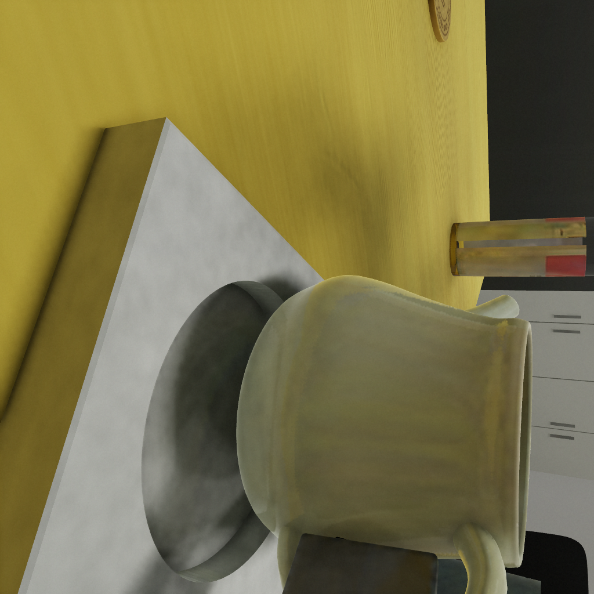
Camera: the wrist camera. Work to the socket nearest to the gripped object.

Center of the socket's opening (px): [245, 422]
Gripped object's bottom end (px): [290, 404]
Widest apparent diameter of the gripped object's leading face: 208 px
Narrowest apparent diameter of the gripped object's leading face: 95 px
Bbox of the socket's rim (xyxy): [142, 281, 307, 582]
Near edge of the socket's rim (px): [147, 413]
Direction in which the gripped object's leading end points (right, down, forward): [-0.88, -0.02, 0.47]
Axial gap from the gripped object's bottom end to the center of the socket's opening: 3 mm
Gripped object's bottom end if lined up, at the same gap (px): [253, 424]
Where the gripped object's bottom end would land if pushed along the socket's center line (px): [283, 403]
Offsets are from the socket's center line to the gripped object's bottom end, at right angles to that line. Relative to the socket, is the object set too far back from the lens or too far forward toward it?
Too far back from the lens, 22 mm.
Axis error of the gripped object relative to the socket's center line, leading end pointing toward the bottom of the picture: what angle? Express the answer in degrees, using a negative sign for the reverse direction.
-1
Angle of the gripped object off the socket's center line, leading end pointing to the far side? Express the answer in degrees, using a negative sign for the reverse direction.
1
